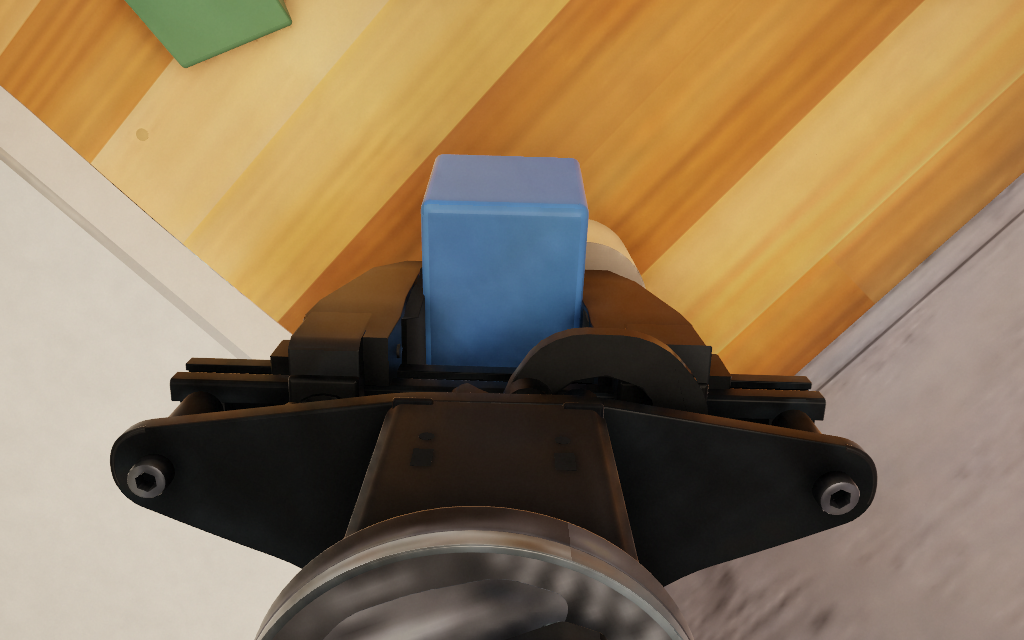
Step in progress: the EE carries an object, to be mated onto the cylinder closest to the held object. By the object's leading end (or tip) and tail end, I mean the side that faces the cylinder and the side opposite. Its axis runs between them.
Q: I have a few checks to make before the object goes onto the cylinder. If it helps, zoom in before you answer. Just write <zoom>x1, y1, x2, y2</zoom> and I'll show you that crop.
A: <zoom>300, 150, 730, 580</zoom>
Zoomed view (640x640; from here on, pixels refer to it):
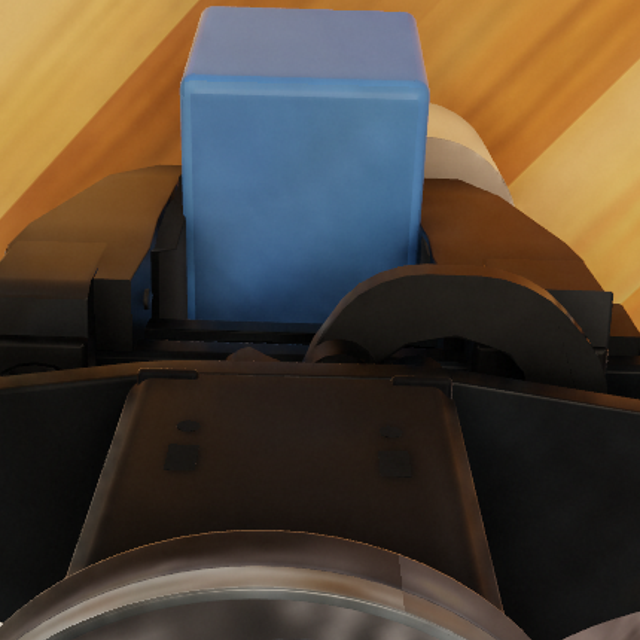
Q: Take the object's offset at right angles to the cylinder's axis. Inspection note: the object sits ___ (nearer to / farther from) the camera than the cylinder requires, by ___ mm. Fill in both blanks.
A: Nearer to, 6 mm
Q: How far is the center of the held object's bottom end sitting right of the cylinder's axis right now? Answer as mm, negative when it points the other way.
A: -17
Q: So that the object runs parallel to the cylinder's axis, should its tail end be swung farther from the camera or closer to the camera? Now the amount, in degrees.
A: 10° closer
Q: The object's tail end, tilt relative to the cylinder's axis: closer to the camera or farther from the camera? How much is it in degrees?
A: 10° farther
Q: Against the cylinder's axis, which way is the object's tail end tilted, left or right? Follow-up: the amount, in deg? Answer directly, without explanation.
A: 1° left
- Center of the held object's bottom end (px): [303, 210]
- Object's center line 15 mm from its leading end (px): [301, 258]
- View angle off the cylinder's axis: 16°
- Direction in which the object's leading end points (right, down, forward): [0.01, -0.45, 0.89]
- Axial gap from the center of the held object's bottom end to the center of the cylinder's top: 6 mm
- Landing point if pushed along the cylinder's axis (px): [304, 200]
